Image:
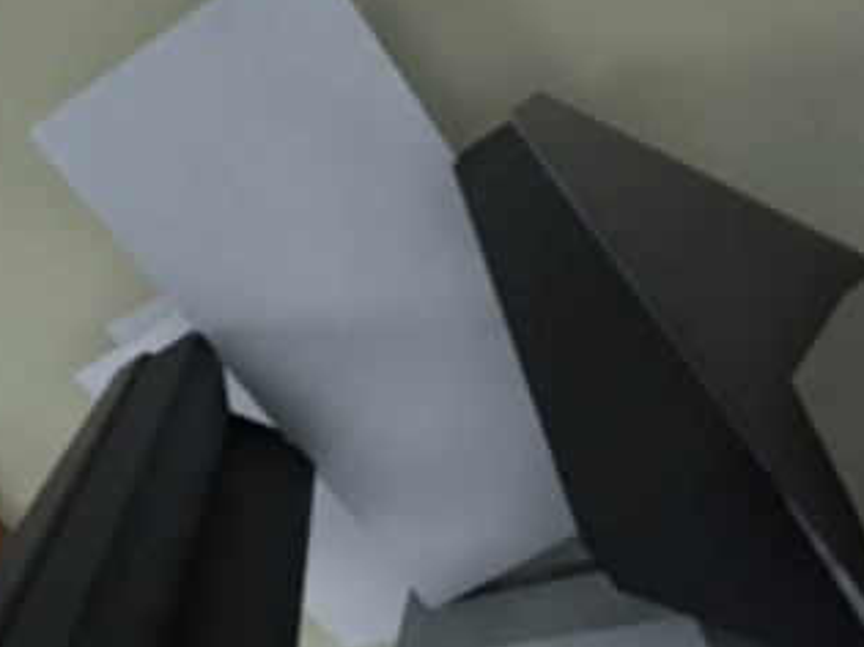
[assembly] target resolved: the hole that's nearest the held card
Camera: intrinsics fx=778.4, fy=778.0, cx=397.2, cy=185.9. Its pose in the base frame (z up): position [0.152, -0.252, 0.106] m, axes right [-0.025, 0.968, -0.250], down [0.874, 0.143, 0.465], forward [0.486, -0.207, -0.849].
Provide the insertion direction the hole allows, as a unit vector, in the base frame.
[0.80, 0.60, 0.00]

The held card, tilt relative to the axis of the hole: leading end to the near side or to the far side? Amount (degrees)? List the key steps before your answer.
If it were straight, the held card would be seen about 49° from end-on
It's seen about 49° from end-on
Its rear end leans 49 - 49 = 0°
Final answer: 0 degrees

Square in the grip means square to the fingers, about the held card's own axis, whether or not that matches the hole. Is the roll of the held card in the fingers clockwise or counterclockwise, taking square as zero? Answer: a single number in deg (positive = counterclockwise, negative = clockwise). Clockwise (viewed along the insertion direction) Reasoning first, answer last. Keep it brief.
Across its leading end, its midline runs from (431, 606) to (671, 479)
Square in the fingers, that would run from (431, 608) to (670, 478)
So it's rolled about 1° clockwise
Final answer: -1

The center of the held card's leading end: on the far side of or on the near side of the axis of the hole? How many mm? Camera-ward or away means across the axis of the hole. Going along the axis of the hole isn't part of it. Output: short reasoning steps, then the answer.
Leading end at (547, 545), hole at (567, 571)
Gap along the axis ≈ 2.5 mm
Pushed straight in, it lands at (558, 558)
Its miss has a component of 15.6 px to the far side
Scale that way ≈ 6.21 px/mm
Offset = 15.6 / 6.21 = 2.5 mm
Final answer: 2.5 mm to the far side

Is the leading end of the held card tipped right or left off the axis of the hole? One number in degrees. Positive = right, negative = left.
-1

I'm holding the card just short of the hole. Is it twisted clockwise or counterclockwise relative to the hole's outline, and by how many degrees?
Counterclockwise, 19 degrees.

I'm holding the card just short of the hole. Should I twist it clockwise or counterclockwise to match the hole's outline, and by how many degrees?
Clockwise, 19 degrees.

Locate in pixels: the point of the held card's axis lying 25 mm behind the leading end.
(437, 399)

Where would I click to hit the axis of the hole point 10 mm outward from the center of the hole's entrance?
(523, 515)

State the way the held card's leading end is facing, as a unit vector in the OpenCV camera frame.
[0.55, 0.79, 0.27]

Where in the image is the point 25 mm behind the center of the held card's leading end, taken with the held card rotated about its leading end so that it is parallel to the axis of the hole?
(435, 399)

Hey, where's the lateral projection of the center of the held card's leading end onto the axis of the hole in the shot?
(556, 557)
